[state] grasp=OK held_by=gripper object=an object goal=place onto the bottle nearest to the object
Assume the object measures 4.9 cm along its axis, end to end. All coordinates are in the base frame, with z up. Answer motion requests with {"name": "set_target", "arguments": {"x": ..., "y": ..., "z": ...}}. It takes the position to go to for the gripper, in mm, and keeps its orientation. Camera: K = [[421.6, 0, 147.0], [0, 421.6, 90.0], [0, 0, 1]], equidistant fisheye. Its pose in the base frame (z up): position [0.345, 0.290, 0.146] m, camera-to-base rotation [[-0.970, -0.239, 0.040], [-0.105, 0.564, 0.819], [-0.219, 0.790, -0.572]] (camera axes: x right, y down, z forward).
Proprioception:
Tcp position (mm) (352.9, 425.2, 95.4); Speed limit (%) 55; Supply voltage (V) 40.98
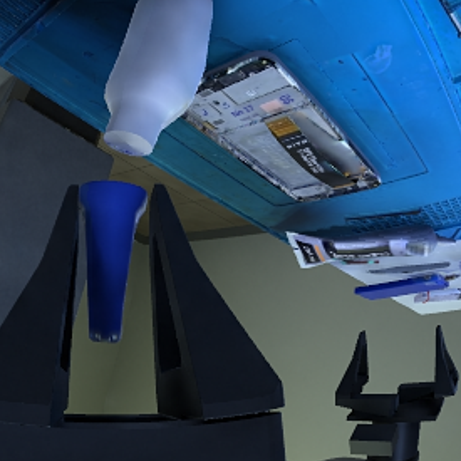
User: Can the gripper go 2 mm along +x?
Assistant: {"name": "set_target", "arguments": {"x": 354.9, "y": 425.2, "z": 95.4}}
